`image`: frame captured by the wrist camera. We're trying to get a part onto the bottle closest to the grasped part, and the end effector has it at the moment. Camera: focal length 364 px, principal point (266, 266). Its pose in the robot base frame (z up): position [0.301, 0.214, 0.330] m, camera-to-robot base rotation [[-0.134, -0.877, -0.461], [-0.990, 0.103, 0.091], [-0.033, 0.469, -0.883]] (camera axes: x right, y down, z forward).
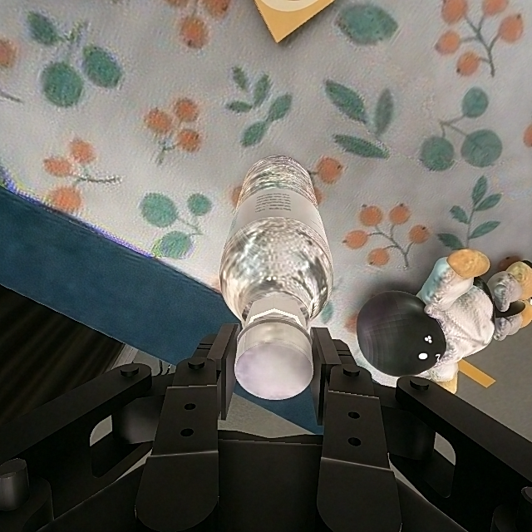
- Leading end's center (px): (274, 347)
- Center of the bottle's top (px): (275, 334)
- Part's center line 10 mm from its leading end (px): (273, 365)
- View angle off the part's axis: 41 deg
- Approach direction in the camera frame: [0.03, -0.47, 0.88]
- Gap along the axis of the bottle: 4 mm
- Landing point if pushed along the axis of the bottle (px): (274, 341)
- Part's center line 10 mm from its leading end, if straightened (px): (274, 365)

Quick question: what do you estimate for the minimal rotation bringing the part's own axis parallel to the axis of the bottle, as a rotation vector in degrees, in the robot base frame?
[1, 0, 0]

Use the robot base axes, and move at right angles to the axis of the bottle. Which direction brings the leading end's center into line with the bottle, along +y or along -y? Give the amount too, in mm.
1 mm -y

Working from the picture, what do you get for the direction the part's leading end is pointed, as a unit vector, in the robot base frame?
[0.00, -0.01, -1.00]

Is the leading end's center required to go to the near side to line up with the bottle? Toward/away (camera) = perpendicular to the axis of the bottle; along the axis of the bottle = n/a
Yes
